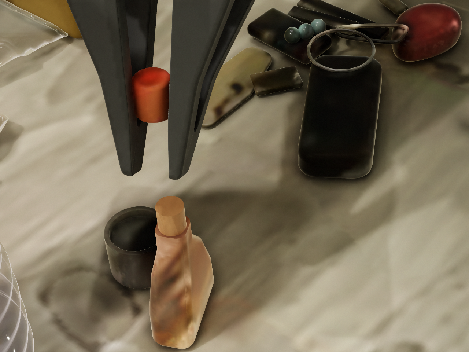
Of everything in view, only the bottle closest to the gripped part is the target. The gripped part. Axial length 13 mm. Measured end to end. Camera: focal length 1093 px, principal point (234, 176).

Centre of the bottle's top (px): (169, 206)
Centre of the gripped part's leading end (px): (155, 112)
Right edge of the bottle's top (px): (184, 204)
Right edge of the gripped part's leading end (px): (175, 110)
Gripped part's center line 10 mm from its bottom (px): (152, 86)
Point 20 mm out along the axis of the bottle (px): (163, 161)
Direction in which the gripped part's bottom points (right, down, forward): [0.04, 0.76, 0.65]
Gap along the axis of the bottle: 32.0 mm
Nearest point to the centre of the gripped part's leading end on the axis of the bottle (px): (159, 132)
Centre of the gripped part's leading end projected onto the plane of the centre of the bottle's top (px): (165, 185)
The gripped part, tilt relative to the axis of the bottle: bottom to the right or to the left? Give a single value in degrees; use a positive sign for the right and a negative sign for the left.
-1
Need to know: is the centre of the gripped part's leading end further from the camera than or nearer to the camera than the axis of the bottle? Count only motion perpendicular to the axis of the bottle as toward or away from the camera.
Further
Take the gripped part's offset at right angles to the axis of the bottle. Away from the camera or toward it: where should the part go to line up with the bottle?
Toward it
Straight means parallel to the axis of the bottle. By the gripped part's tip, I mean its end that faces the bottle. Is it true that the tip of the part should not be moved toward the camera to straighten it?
Yes
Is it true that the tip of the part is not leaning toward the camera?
No
